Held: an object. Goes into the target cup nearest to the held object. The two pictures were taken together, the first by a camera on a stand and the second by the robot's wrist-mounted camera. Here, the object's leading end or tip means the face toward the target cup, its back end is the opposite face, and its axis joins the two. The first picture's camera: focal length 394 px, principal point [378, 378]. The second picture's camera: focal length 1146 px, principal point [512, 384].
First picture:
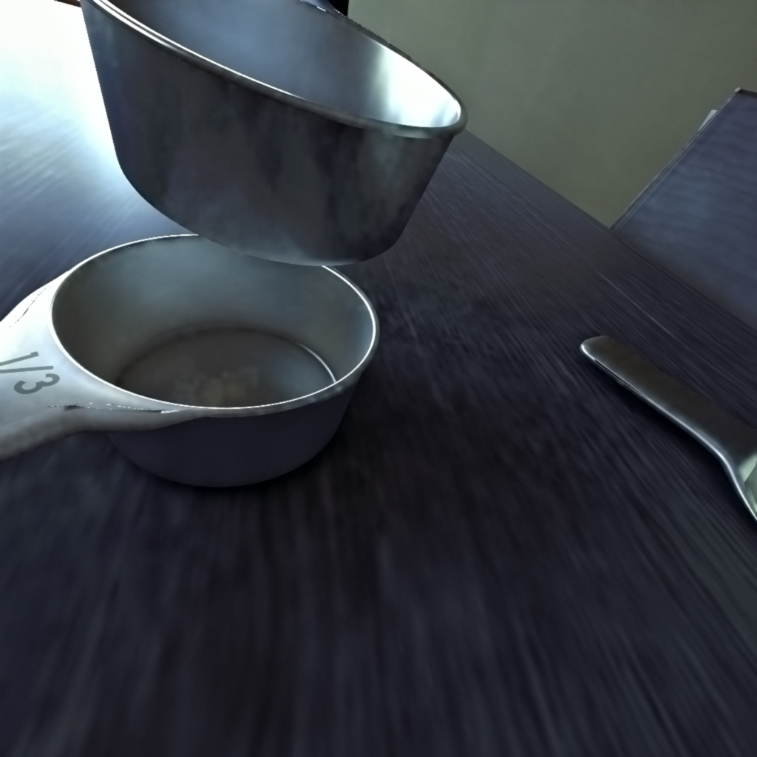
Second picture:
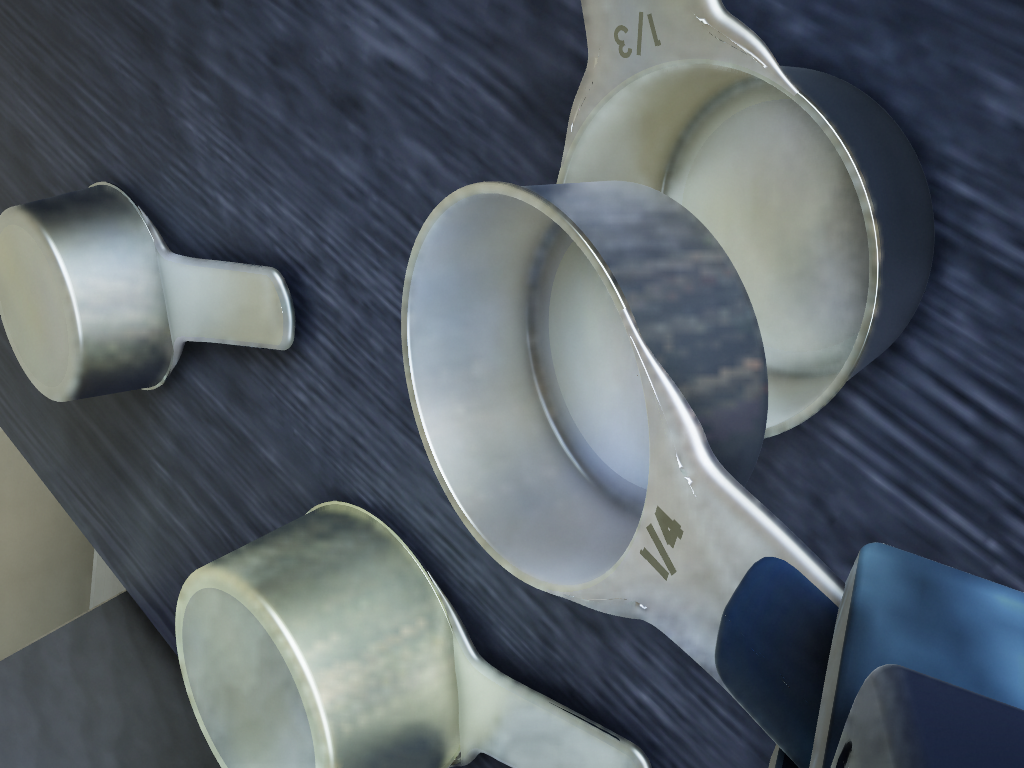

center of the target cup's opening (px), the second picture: [696, 256]
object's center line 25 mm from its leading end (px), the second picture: [510, 394]
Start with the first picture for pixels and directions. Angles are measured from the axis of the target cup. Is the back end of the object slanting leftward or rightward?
It slants rightward.
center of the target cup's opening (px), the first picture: [233, 301]
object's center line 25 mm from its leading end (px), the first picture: [299, 34]
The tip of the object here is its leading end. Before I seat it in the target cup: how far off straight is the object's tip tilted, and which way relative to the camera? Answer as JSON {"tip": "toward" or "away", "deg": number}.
{"tip": "away", "deg": 9}
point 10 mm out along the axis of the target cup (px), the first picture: [233, 259]
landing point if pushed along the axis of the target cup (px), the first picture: [270, 282]
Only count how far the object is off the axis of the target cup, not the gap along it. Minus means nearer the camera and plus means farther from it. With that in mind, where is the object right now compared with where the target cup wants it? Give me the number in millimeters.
+9.4 mm
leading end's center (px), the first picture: [276, 185]
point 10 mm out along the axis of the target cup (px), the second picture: [660, 267]
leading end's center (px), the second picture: [639, 356]
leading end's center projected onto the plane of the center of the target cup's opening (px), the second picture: [722, 324]
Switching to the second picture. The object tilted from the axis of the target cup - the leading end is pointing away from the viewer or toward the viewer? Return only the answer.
toward
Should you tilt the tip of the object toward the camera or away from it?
away
